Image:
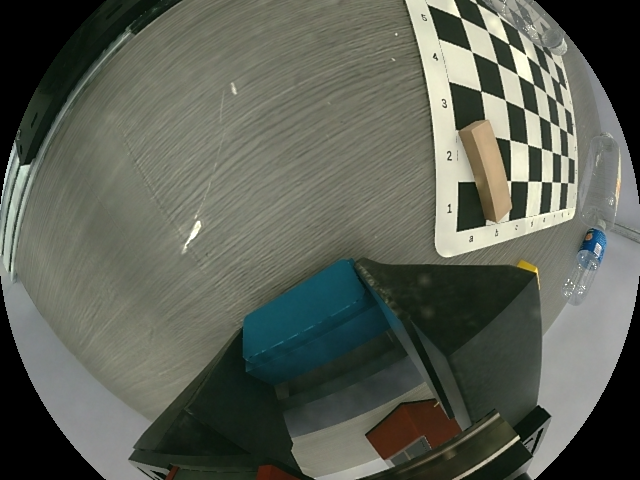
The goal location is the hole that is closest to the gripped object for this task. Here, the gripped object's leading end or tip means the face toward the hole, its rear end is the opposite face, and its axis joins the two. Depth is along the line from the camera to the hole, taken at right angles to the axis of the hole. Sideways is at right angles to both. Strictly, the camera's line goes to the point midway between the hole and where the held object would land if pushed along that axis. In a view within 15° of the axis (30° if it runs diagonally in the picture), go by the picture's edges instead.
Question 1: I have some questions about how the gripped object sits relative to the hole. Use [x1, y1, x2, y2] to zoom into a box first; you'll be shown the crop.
[240, 250, 470, 480]
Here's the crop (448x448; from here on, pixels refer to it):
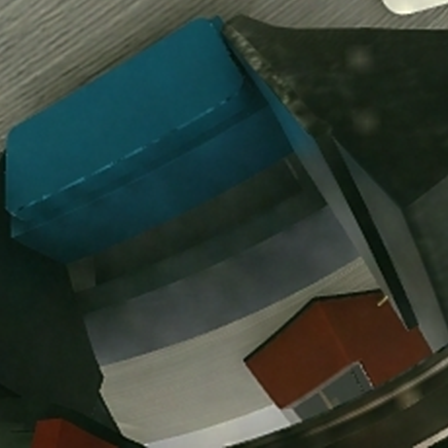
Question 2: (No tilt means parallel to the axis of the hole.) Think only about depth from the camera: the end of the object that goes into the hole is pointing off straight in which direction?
Away from the camera
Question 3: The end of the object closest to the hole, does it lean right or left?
It leans right.
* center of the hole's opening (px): (168, 203)
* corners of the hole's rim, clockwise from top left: (66, 205), (256, 110), (305, 188), (67, 295)
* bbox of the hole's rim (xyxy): [66, 110, 305, 295]
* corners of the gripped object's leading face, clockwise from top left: (54, 170), (246, 62), (301, 147), (64, 265)
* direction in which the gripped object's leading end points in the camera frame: [0.48, 0.72, 0.50]
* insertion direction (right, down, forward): [0.47, 0.82, 0.34]
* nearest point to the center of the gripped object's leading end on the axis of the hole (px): (144, 176)
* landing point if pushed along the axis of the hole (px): (182, 193)
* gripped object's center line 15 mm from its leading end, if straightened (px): (129, 127)
